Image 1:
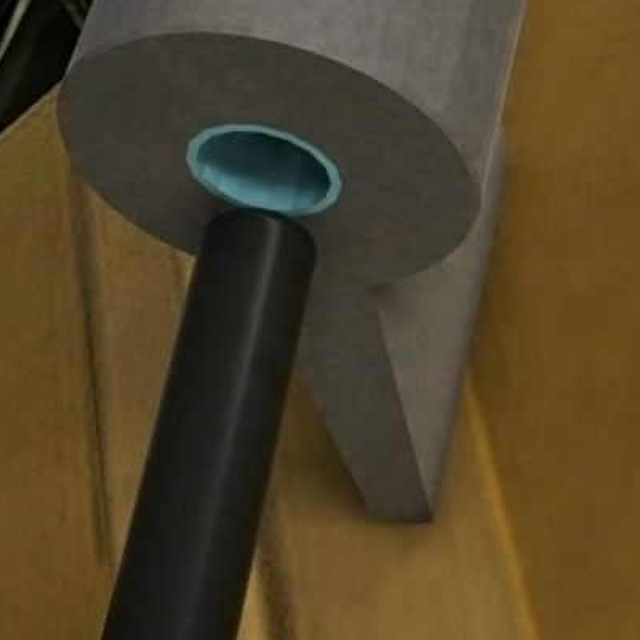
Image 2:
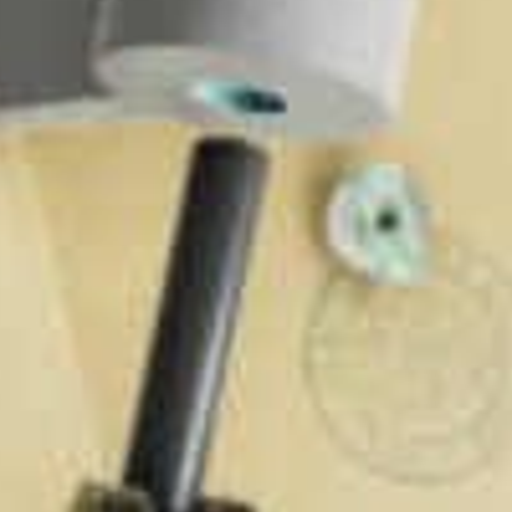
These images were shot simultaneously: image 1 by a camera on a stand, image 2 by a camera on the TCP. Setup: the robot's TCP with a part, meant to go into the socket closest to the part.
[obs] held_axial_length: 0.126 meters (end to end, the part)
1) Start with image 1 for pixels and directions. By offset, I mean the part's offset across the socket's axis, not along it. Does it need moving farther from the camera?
No.

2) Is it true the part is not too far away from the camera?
No

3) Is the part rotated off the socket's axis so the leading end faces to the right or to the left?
left

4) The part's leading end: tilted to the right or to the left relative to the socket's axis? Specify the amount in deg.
left, 3.1 degrees

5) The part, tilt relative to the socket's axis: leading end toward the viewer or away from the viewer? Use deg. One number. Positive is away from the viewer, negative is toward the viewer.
-3.0

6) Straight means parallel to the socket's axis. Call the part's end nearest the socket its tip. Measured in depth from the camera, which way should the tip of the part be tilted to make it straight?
Away from the camera
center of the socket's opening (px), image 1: (263, 171)
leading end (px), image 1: (262, 228)
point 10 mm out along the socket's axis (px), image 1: (235, 263)
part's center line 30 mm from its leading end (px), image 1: (191, 542)
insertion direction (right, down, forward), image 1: [0.26, -0.84, 0.47]
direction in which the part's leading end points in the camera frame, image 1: [0.21, -0.88, 0.43]
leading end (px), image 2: (234, 141)
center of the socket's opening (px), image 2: (241, 99)
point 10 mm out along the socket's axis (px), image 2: (228, 173)
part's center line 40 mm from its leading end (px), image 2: (171, 445)
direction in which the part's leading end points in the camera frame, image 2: [0.20, -0.97, 0.10]
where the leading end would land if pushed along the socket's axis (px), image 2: (241, 102)
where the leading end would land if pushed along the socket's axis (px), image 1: (276, 180)

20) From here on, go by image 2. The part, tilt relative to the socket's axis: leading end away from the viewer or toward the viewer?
toward

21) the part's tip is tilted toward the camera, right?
yes
